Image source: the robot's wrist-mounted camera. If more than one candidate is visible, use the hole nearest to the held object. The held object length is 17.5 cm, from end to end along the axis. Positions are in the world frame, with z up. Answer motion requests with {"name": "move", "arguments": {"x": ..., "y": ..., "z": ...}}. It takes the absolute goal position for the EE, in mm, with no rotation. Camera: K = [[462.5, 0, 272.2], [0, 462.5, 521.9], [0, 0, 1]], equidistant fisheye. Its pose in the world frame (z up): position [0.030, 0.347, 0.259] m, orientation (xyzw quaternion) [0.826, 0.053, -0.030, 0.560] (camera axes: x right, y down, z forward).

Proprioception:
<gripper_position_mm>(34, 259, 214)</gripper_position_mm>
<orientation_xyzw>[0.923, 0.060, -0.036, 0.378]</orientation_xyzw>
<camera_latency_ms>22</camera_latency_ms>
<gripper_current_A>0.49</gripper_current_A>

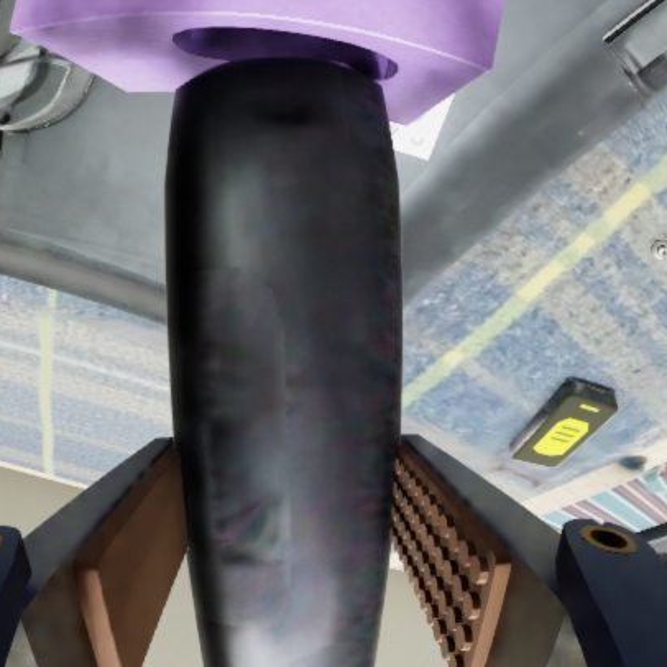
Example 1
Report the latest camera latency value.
22 ms
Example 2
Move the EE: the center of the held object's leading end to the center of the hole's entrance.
{"name": "move", "arguments": {"x": 35, "y": 265, "z": 211}}
